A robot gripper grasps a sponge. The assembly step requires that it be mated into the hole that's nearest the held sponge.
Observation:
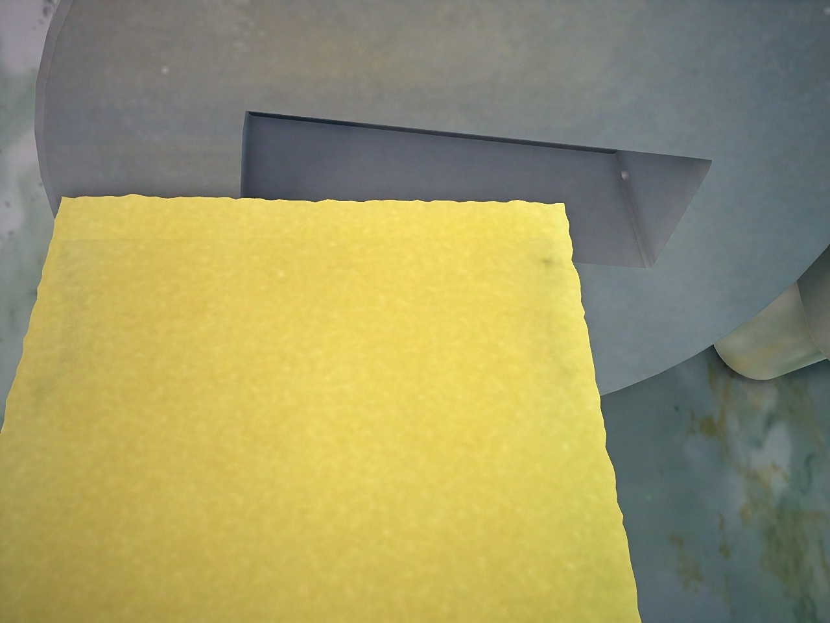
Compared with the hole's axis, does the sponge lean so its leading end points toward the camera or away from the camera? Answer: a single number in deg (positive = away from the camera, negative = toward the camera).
-5

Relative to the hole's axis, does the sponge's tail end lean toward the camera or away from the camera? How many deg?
Away, 5 deg

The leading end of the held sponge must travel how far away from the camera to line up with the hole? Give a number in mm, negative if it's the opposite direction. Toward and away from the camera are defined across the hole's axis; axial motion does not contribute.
3

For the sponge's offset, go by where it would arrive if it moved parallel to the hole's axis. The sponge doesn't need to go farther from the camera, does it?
Yes, it does.

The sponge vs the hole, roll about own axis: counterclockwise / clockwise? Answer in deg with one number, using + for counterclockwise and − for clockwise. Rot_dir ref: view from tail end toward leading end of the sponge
7

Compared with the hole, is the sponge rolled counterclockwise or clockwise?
Counterclockwise
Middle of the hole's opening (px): (471, 197)
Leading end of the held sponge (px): (319, 245)
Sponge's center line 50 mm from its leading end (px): (311, 592)
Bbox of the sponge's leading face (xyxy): [61, 191, 565, 292]
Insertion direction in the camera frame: [-0.07, -0.76, 0.64]
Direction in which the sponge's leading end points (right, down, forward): [-0.04, -0.82, 0.57]
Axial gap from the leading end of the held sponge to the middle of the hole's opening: 11 mm
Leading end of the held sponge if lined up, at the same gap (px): (478, 247)
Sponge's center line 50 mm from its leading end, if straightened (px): (321, 575)
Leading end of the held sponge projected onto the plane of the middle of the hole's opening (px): (319, 195)
